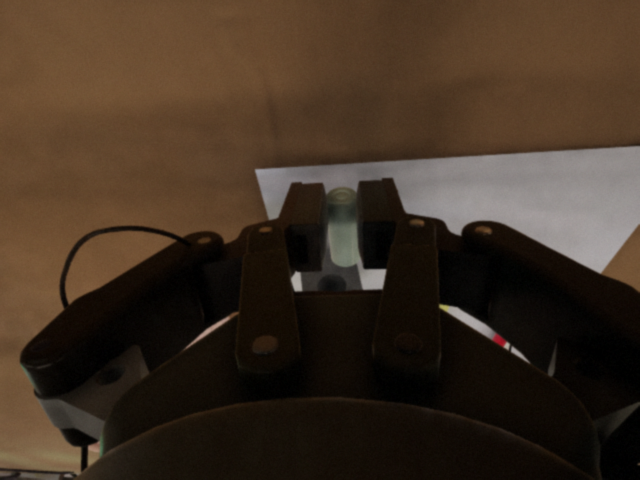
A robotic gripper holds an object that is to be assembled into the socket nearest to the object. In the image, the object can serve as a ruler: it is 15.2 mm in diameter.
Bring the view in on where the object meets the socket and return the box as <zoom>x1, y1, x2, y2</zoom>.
<zoom>260, 170, 440, 350</zoom>
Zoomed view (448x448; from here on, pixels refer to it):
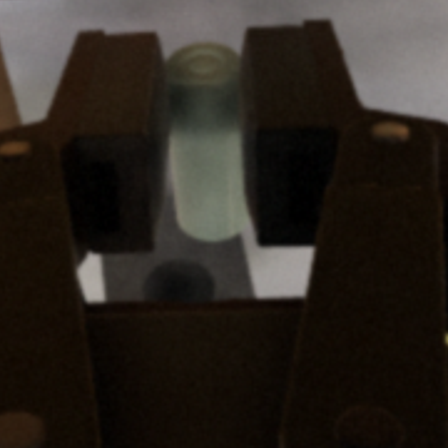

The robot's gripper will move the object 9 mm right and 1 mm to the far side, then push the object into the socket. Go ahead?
No. That move goes the wrong way. Tilt the object's back end 7 degrees to the near side, pivoting on its leading end. Move the object 9 mm left and 1 mm to the far side. Then push it straight in.
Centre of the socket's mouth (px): x=178, y=289
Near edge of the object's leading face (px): x=216, y=242
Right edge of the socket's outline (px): x=215, y=285
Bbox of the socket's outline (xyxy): [142, 259, 215, 319]
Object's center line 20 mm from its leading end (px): x=208, y=142
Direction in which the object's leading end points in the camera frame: [0.09, 0.74, 0.66]
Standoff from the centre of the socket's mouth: 26 mm
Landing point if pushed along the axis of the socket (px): x=218, y=287
